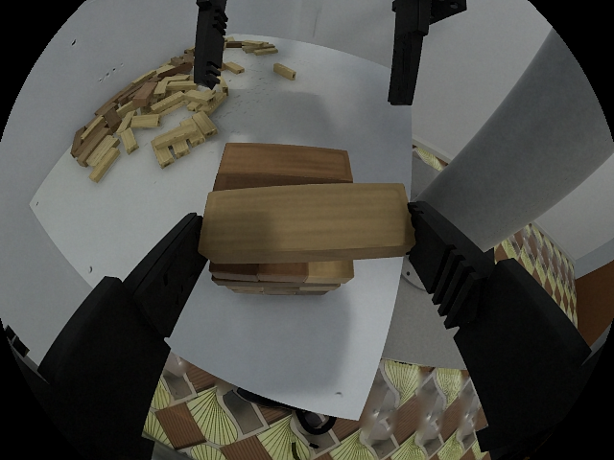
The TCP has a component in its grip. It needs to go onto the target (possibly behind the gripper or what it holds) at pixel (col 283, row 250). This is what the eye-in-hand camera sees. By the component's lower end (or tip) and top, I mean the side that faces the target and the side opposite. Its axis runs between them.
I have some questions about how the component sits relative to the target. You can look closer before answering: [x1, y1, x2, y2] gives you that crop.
[190, 100, 490, 400]
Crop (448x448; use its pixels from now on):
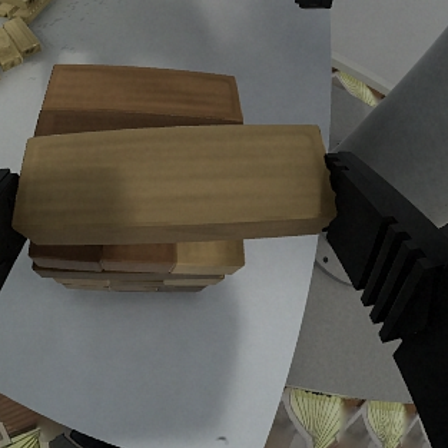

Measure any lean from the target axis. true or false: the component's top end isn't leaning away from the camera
true

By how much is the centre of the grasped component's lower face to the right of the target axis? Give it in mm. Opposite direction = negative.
7.5

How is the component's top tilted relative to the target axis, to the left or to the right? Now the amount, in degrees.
10 deg left

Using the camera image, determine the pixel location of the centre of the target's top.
[139, 225]

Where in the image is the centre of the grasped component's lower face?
[175, 197]

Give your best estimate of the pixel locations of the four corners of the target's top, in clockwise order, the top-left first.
[104, 189], [175, 193], [176, 264], [99, 261]

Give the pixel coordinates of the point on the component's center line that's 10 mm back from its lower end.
[173, 177]

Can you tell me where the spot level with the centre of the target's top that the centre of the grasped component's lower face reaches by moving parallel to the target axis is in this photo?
[163, 232]

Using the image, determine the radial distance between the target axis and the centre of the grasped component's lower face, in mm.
7.5
